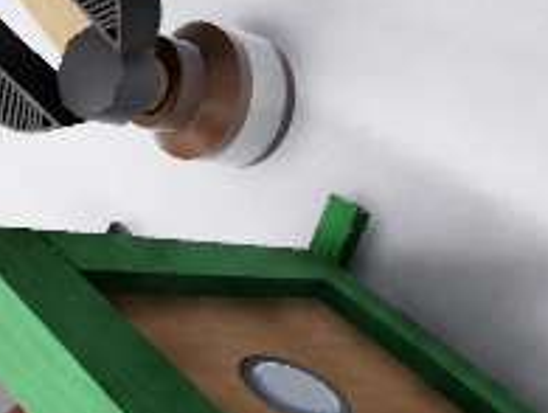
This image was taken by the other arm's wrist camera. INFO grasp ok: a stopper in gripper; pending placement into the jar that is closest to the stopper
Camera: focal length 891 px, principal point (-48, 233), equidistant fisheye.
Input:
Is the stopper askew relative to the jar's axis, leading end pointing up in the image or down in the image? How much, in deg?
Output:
1.3 deg down
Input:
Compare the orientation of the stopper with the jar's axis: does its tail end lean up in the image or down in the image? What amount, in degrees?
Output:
1.3 deg up
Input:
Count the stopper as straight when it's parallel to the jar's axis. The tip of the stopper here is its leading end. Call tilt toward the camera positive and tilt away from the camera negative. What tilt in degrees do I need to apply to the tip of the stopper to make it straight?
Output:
+7.3°
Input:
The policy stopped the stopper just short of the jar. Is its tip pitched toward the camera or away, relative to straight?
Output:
Its tip is pitched away from the camera.
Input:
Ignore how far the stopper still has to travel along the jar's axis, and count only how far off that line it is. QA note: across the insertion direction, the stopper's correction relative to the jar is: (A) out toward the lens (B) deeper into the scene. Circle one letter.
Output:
B
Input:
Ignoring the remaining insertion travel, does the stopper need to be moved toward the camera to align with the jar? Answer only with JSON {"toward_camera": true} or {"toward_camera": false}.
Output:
{"toward_camera": false}
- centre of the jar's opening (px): (149, 81)
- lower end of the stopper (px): (147, 85)
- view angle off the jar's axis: 50.7 deg
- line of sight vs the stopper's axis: 43.4 deg
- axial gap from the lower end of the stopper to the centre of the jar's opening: 2.8 mm
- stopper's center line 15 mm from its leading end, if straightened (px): (114, 78)
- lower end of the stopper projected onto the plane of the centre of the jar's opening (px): (153, 86)
